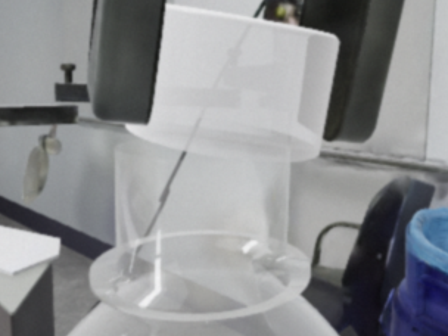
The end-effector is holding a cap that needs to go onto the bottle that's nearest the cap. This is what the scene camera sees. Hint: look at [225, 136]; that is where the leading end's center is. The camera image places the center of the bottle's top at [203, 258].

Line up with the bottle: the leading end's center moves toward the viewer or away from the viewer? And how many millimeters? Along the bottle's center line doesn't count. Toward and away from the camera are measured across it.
2.5 mm toward

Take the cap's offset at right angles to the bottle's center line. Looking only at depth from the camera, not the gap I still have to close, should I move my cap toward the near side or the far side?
Toward the near side.

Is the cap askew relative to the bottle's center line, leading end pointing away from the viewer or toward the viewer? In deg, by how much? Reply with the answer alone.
4° away

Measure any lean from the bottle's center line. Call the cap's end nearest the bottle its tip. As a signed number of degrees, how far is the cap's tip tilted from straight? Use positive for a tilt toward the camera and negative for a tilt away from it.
-4°

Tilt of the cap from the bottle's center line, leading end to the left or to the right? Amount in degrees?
7° left

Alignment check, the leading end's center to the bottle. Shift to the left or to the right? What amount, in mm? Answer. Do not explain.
3.1 mm left

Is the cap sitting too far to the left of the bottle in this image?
No
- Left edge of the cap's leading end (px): [126, 122]
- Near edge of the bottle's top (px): [200, 305]
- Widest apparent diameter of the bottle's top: 222 px
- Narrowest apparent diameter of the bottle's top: 78 px
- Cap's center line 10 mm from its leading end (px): [234, 71]
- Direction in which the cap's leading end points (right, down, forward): [-0.17, 0.97, 0.19]
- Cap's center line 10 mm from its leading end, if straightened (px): [226, 70]
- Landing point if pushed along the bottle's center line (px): [223, 252]
